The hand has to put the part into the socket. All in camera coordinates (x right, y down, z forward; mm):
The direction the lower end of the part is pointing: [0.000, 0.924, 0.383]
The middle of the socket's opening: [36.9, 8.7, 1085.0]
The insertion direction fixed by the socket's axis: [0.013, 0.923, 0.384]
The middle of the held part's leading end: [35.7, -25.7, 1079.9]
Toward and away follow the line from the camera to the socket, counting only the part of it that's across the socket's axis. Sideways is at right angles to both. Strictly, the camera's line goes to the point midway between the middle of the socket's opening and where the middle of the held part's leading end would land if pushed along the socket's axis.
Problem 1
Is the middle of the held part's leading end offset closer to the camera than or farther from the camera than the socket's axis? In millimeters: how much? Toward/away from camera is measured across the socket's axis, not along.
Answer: farther, 8.5 mm

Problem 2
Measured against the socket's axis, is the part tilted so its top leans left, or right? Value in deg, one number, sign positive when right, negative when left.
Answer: 1

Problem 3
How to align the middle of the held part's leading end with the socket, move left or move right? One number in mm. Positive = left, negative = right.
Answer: -1.0

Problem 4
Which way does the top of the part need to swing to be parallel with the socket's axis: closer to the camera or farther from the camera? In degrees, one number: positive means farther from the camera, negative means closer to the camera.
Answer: 0
